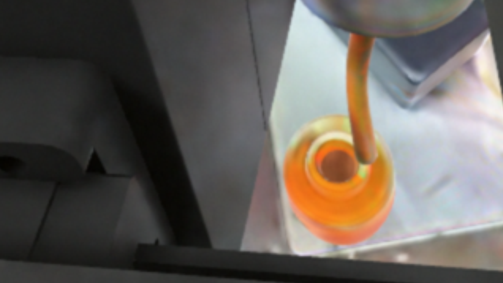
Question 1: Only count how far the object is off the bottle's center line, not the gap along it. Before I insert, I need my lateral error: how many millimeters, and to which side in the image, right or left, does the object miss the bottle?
9.0 mm, right
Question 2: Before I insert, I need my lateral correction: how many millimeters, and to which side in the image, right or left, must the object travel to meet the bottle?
9.0 mm, left
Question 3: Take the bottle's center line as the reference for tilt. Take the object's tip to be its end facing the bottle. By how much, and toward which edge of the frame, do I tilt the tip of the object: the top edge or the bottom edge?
15.5° toward the top edge
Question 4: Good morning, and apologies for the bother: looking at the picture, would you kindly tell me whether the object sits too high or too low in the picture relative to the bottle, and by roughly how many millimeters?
Too low, by 2.9 mm
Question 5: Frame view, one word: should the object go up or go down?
up
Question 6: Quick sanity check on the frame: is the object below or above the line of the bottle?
Below
